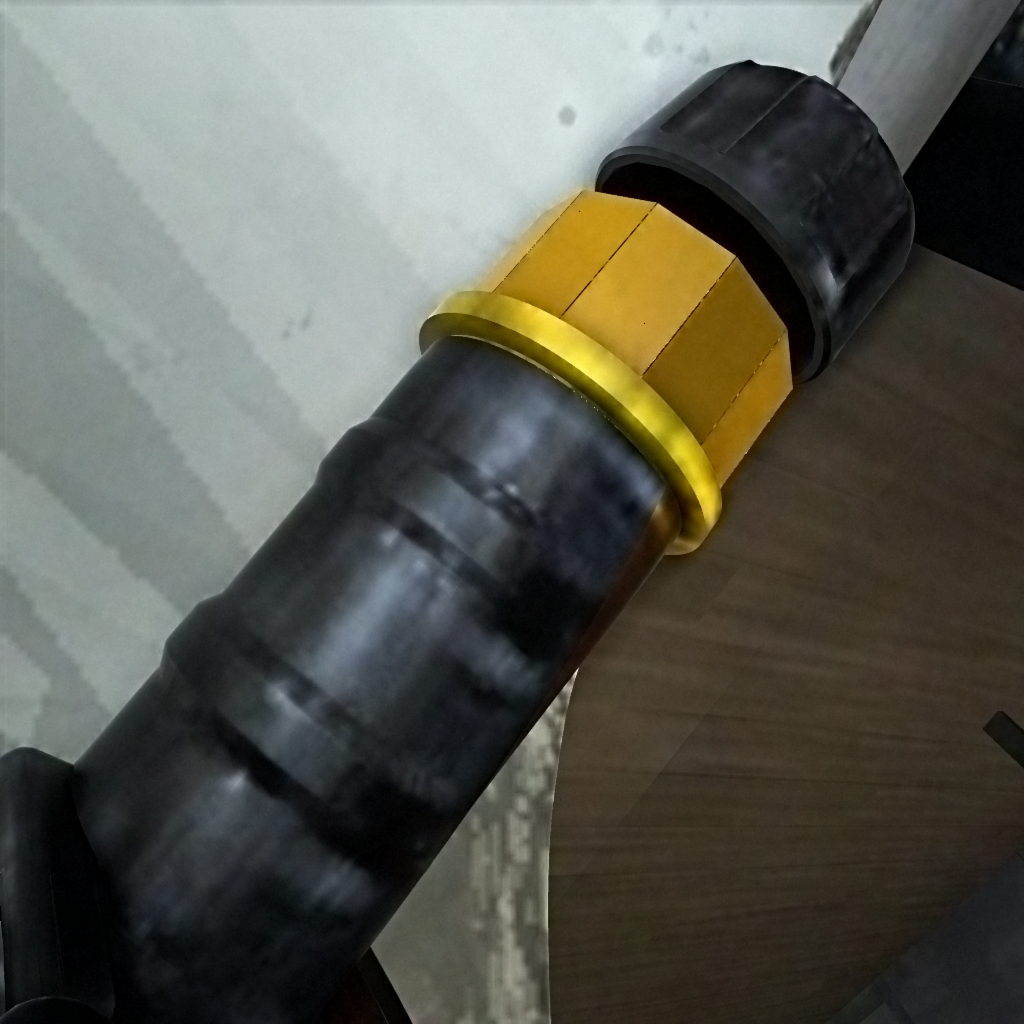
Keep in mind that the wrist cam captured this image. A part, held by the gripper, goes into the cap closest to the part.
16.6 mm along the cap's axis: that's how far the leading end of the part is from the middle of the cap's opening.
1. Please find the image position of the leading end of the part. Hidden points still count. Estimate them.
(654, 319)

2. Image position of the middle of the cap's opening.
(700, 279)

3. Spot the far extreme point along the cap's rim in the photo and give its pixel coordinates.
(664, 316)

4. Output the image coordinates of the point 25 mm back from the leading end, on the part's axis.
(557, 440)

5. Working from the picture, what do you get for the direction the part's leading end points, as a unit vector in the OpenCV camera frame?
[0.61, -0.76, 0.23]

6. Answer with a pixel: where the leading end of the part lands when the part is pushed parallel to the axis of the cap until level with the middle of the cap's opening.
(728, 244)

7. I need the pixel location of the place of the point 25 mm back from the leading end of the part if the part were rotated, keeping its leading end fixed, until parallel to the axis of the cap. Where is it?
(540, 435)

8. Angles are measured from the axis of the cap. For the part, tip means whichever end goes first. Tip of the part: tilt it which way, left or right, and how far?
5° to the right

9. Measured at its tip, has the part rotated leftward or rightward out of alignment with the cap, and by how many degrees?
Leftward, 5°

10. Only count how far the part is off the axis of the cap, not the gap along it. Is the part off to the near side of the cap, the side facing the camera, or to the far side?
near

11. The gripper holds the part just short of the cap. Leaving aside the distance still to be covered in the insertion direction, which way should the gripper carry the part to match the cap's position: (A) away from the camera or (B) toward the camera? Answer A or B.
A

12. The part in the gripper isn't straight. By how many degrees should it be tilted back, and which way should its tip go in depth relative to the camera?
11°, tip toward the camera

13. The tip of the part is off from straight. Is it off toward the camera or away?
away

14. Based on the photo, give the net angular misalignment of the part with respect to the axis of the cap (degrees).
12
